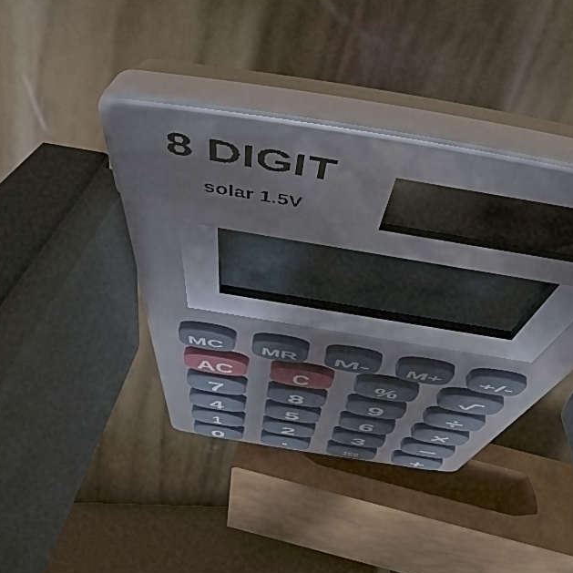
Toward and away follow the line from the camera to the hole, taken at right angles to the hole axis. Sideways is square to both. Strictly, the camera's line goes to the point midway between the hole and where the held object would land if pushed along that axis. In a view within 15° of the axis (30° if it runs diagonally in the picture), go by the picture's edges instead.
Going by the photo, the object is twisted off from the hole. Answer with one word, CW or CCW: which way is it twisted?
CCW

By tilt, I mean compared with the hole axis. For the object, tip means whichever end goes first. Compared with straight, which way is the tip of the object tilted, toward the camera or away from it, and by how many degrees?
Away from the camera, 5°

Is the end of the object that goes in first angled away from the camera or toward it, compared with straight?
away

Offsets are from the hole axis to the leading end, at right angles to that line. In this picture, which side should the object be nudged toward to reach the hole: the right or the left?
It should be nudged toward the right.

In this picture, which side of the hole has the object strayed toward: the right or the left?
It has strayed toward the left.

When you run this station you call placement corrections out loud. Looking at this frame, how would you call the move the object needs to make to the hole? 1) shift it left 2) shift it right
2

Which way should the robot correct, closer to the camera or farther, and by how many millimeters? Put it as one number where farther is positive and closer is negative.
+16.9 mm

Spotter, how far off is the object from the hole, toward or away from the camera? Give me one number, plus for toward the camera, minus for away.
+16.9 mm

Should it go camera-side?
No.
